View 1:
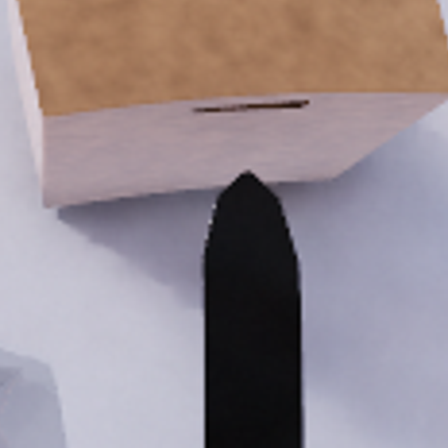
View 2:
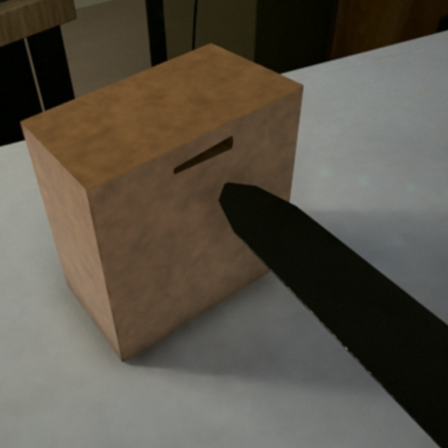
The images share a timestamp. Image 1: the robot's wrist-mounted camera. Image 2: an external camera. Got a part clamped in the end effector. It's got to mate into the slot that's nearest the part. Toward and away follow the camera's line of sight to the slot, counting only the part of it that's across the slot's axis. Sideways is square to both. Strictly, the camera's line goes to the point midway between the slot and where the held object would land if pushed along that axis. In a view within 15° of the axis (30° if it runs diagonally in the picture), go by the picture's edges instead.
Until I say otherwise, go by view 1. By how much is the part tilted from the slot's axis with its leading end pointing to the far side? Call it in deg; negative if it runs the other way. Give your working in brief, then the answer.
If it were straight, the part would be seen about 78° from end-on
It's seen about 72° from end-on
Its rear end leans 78 - 72 = 6° to the near side, so its leading end points to the far side
Answer: 6

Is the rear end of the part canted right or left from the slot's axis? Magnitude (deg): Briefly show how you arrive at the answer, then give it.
Leading end at (247, 171)
30 mm back along its center line: (252, 344)
If it were straight, that would be at (278, 345)
The difference has a component of 25.6 px left
At about 6.16 px/mm, that's 25.6 / 6.16 = 4.2 mm
Its rear end leans asin(4.2 / 30) = 8° that way, so its leading end points right
Answer: 8° left
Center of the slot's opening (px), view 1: (249, 108)
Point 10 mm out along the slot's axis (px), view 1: (260, 163)
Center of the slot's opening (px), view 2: (204, 158)
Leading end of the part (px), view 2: (226, 183)
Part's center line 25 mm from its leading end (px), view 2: (292, 244)
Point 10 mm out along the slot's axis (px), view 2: (230, 176)
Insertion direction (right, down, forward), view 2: [-0.50, -0.50, 0.71]
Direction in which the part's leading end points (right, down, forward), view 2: [-0.35, -0.51, 0.79]
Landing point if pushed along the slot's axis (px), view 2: (196, 162)
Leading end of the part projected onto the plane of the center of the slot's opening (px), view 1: (235, 109)
